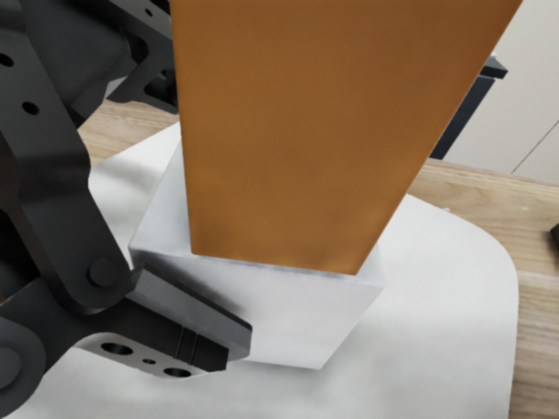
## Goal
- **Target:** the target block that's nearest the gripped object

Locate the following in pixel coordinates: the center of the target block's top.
x=271, y=182

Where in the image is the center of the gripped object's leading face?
x=281, y=185

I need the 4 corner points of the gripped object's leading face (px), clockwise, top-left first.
x=230, y=123, x=339, y=140, x=357, y=277, x=190, y=255

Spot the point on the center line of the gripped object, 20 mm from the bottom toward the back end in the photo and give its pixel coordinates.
x=294, y=123

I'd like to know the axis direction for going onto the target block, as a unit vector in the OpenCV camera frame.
[-0.17, 0.69, 0.71]

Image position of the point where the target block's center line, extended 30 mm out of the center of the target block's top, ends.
x=290, y=93

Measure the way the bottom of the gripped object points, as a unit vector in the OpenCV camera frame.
[-0.15, 0.68, 0.72]

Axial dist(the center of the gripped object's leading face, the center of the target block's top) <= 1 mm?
no

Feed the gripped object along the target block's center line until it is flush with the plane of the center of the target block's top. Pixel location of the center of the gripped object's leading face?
x=277, y=204

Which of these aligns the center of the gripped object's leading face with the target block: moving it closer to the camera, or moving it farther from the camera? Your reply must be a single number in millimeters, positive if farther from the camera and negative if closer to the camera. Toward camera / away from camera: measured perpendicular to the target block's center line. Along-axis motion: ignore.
9

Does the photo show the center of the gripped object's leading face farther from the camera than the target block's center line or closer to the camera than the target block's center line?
closer

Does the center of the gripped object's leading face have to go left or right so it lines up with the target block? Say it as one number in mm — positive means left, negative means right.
3

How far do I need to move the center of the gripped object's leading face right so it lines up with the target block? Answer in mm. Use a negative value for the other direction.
-3

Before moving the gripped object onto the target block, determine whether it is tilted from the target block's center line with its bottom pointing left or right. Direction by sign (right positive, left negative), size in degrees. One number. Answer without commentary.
1

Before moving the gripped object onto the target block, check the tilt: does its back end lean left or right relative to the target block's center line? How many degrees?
1° left

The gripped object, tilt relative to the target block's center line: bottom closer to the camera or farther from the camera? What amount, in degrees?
1° farther

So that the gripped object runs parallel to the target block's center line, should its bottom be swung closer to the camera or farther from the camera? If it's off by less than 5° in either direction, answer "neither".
neither

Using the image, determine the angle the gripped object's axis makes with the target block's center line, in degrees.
2
